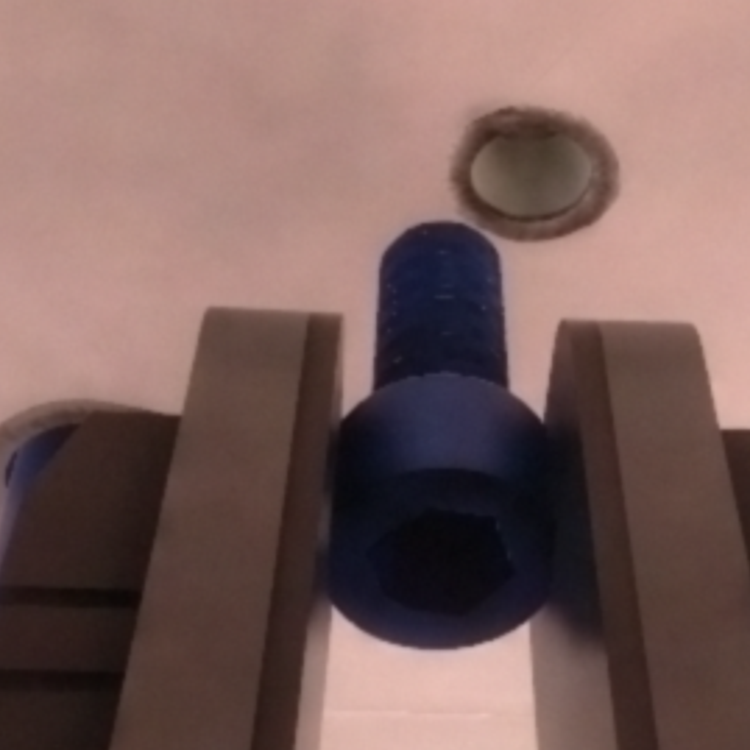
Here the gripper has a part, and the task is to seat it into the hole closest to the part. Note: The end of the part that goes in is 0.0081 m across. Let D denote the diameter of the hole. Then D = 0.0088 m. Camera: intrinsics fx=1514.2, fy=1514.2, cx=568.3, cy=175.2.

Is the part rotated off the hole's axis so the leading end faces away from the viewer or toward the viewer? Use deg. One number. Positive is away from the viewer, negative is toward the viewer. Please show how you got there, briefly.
Leading end at (440, 268)
20 mm back along its center line: (441, 462)
If it were straight, that would be at (433, 507)
The difference has a component of 40.3 px toward the viewer
At about 11.53 px/mm, that's 40.3 / 11.53 = 3.5 mm
Its tail end leans asin(3.5 / 20) = 10° that way, so its leading end points away from the viewer
Answer: 10
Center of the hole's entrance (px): (531, 176)
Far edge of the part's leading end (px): (442, 319)
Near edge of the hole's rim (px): (532, 127)
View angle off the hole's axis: 39°
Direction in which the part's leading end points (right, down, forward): [-0.08, -0.48, 0.87]
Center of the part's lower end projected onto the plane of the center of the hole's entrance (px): (442, 174)
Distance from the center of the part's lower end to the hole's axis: 6.4 mm
